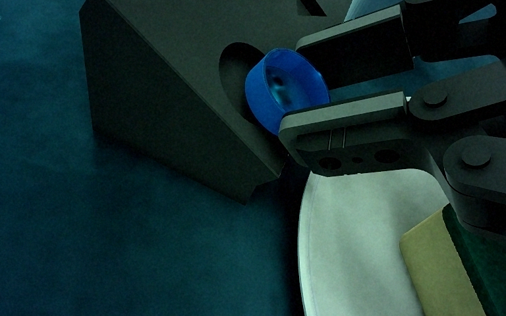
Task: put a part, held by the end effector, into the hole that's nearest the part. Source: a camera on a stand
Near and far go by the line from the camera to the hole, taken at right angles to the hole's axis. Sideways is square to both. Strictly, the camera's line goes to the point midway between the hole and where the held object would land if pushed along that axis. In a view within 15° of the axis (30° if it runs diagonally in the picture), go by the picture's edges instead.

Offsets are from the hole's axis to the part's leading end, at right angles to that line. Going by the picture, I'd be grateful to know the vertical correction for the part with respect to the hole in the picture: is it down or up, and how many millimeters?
Up, 9.4 mm

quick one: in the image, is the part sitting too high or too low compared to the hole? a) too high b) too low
b

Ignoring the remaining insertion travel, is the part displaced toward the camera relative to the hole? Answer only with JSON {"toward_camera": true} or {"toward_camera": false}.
{"toward_camera": false}

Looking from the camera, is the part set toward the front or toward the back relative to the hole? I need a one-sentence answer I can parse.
It is set toward the back.

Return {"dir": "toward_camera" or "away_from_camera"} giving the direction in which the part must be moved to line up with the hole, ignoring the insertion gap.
{"dir": "toward_camera"}

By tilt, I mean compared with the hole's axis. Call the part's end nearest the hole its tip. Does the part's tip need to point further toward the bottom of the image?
No

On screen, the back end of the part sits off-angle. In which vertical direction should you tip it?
Down

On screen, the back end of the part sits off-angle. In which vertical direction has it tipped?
Up

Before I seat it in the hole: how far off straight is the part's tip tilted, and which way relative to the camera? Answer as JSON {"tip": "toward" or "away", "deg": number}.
{"tip": "away", "deg": 4}
